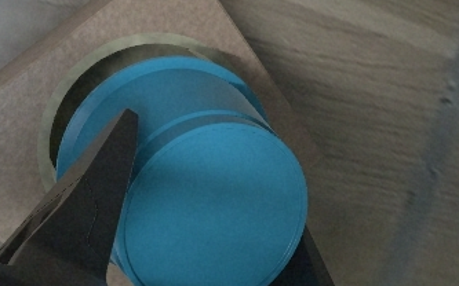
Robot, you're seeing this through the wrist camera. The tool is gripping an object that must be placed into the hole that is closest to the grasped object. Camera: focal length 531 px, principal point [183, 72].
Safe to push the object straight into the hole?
Yes. It's lined up and straight, so slide it straight in.
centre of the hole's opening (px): [153, 144]
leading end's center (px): [169, 165]
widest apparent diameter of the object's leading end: 225 px
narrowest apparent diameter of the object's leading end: 199 px
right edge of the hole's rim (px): [247, 135]
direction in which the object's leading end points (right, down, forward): [-0.33, -0.19, 0.92]
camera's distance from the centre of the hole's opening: 20.7 cm
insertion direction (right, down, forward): [-0.30, -0.18, 0.94]
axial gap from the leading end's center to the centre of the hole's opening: 26.3 mm
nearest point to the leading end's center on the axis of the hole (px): [172, 167]
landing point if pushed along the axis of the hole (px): [151, 141]
